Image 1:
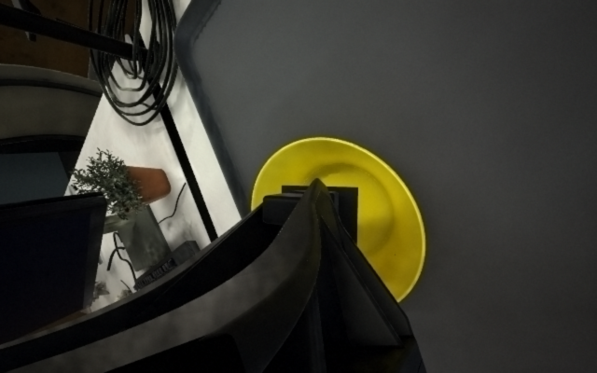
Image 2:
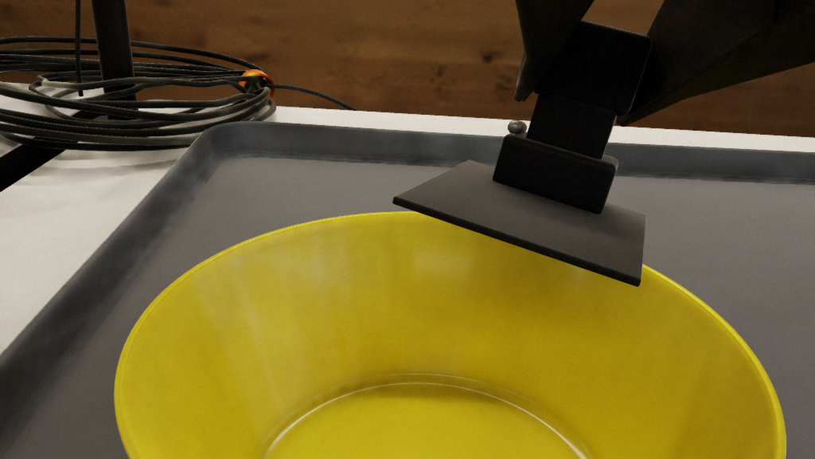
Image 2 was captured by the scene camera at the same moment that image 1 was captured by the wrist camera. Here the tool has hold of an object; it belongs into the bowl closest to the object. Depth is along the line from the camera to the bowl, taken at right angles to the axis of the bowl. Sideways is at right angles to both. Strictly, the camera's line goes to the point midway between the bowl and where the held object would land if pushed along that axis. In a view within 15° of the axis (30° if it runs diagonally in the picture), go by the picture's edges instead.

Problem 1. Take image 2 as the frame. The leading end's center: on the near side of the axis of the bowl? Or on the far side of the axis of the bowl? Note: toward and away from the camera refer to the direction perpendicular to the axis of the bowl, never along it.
Far side

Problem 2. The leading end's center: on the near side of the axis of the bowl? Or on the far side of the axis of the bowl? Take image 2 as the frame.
Far side

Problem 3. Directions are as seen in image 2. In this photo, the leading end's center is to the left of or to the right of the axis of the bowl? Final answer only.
Right

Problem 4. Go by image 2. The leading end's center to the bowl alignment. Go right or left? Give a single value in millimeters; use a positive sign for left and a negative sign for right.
21

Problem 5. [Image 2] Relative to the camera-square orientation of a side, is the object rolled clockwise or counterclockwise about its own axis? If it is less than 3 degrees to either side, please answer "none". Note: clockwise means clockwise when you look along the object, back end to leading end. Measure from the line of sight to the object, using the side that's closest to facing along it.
Clockwise

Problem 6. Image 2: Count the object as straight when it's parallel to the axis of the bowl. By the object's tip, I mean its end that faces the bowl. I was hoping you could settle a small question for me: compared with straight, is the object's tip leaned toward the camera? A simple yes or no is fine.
Yes

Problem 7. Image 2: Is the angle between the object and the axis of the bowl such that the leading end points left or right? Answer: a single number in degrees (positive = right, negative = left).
-9
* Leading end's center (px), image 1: x=316, y=232
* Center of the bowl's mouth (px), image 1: x=317, y=230
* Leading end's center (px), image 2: x=534, y=213
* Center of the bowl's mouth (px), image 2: x=446, y=334
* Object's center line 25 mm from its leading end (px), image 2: x=561, y=126
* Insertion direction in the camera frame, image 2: [-0.05, 0.91, 0.42]
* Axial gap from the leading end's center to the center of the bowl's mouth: 35 mm
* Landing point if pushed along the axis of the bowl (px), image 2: x=519, y=320
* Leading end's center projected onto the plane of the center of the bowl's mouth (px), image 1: x=334, y=217
